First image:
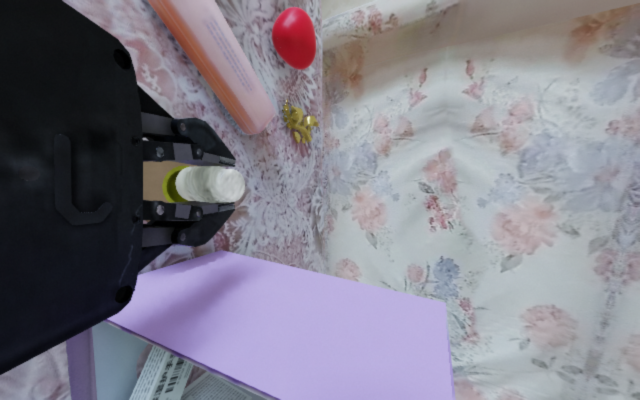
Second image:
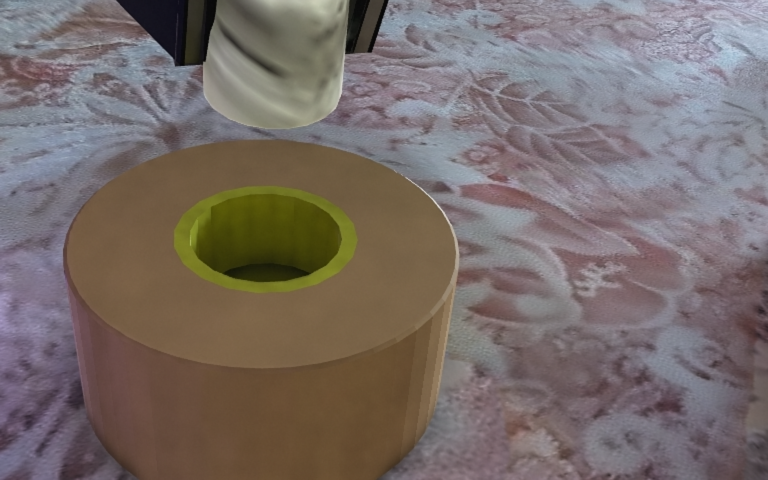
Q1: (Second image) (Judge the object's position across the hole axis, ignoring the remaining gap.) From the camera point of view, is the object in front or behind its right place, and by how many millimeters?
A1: Behind, 9.8 mm
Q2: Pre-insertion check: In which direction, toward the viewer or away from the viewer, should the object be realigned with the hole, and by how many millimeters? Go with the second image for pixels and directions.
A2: Toward the viewer, 9.8 mm
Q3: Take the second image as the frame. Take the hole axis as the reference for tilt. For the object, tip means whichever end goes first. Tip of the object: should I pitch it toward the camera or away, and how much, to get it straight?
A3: Toward, 1.8°
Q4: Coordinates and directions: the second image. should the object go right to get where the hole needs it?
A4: no
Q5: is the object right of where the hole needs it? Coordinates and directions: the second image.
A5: yes
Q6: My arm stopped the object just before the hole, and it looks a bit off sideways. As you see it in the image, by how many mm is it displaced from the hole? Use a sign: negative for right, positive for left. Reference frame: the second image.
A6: -0.9 mm
